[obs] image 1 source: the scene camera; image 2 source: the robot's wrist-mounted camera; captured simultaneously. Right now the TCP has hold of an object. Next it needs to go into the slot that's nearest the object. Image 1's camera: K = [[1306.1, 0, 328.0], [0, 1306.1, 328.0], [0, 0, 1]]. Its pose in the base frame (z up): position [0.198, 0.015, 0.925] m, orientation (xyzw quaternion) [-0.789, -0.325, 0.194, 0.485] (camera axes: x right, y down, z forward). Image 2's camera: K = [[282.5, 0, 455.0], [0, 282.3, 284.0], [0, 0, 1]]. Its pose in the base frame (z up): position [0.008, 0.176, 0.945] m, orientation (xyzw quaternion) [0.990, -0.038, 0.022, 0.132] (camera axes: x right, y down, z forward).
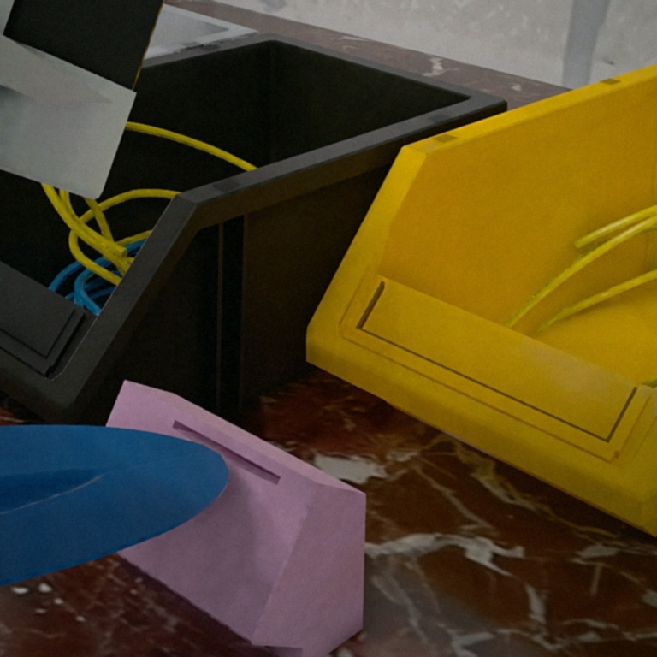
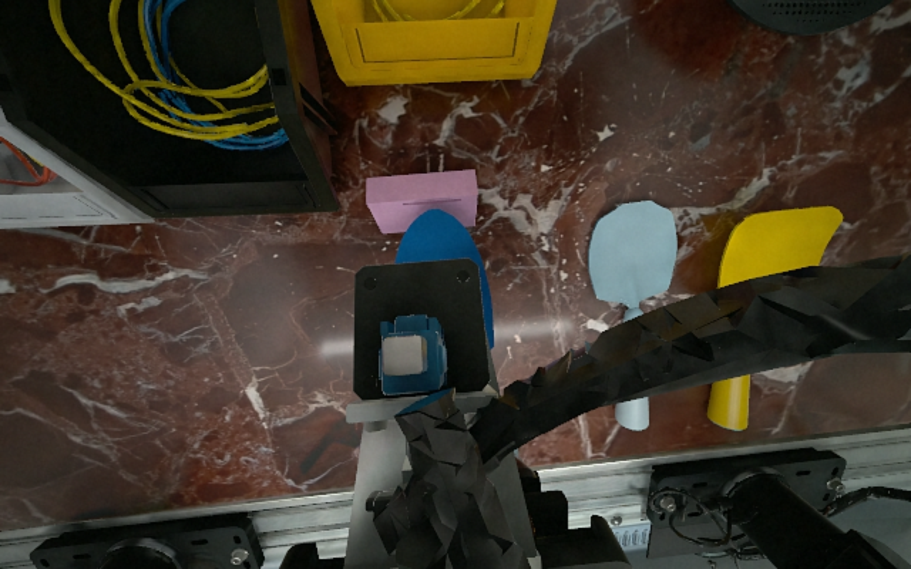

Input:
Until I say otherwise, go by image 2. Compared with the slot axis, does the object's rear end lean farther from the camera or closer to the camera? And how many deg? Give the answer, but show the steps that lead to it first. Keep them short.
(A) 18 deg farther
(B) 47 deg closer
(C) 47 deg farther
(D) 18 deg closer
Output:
If it were straight, the object would be seen about 57° from end-on
It's seen about 75° from end-on
Its rear end leans 75 - 57 = 18° farther from the camera, so its leading end points closer to the camera
Final answer: A

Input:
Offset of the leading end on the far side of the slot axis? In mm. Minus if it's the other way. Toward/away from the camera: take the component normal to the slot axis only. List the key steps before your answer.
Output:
Image 2: leading end at [433, 209], slot at [432, 202]
Image 1: leading end at [211, 451], slot at [223, 452]
Let g be the gap along the axis, d the offset away from image 2's camera, and s the offset to the right in image 2
s ≈ 0.6 mm
In image 2 it looks 4.0 mm out along the axis: 0.82 g + 0.57 d = 4.0
In image 1 it looks 0.3 mm across the axis (down is positive): 0.97 d + 0.25 s = 0.3
Solving: g = 4.8 mm, d = 0.2 mm
Final answer: 0.2

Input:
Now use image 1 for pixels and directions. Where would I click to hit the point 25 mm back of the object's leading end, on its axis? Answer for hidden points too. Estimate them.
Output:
[123, 469]

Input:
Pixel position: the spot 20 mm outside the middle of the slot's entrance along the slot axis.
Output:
[164, 439]

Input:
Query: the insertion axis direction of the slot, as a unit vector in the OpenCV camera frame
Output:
[0.58, 0.23, 0.78]

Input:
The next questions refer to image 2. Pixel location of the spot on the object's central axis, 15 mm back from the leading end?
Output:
[435, 233]

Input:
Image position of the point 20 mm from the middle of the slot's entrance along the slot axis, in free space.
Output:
[434, 231]

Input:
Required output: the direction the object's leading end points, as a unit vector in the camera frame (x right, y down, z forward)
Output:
[-0.08, -1.00, -0.01]

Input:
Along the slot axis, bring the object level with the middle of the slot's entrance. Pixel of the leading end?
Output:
[433, 202]

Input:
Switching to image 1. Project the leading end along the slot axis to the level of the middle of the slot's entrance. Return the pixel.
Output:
[224, 454]
